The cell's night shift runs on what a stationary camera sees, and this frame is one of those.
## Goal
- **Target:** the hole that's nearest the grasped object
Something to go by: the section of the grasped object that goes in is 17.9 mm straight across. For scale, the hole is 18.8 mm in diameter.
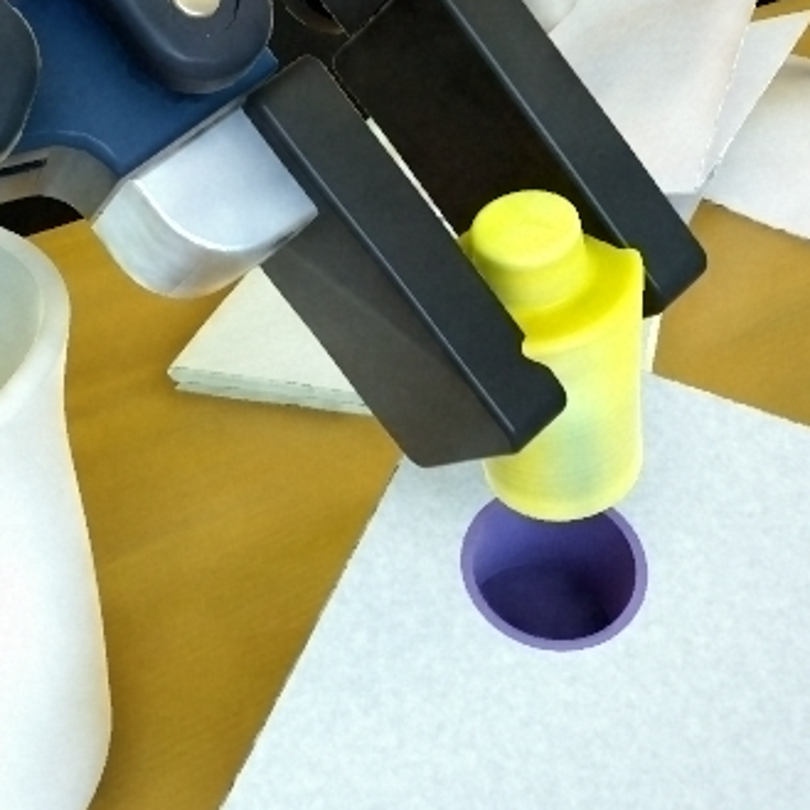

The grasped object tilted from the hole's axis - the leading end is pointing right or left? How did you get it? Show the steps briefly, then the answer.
Leading end at x=562, y=458
30 mm back along its center line: x=525, y=239
If it were straight, that would be at x=603, y=270
The difference has a component of 83.5 px left
At about 12.07 px/mm, that's 83.5 / 12.07 = 6.9 mm
Its rear end leans asin(6.9 / 30) = 13° that way, so its leading end points right
Final answer: Right
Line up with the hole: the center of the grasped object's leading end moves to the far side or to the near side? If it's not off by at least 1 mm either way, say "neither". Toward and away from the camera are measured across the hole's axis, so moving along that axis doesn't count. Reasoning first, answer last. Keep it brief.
Leading end at x=562, y=458, hole at x=553, y=564
Gap along the axis ≈ 21.8 mm
Pushed straight in, it lands at x=540, y=555
Its miss has a component of 5.2 px to the far side
Scale that way ≈ 7.64 px/mm
Offset = 5.2 / 7.64 = 0.7 mm
Final answer: neither
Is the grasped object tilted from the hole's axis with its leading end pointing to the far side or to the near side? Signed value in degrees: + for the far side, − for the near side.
-5
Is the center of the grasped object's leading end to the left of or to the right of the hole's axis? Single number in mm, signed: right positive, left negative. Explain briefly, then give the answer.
Leading end at x=562, y=458, hole at x=553, y=564
Gap along the axis ≈ 21.8 mm
Pushed straight in, it lands at x=540, y=555
Its miss has a component of 14.0 px left
Scale that way ≈ 8.8 px/mm
Offset = 14.0 / 8.8 = 1.6 mm
Final answer: -1.6
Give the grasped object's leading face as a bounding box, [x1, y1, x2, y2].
[484, 400, 642, 521]
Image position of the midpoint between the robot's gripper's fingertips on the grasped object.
x=557, y=375
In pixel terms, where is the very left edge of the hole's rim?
x=473, y=543
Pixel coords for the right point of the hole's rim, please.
x=635, y=584
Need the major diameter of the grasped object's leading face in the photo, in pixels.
159
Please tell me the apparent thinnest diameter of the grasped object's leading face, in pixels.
121
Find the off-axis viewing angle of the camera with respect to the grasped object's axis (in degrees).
39
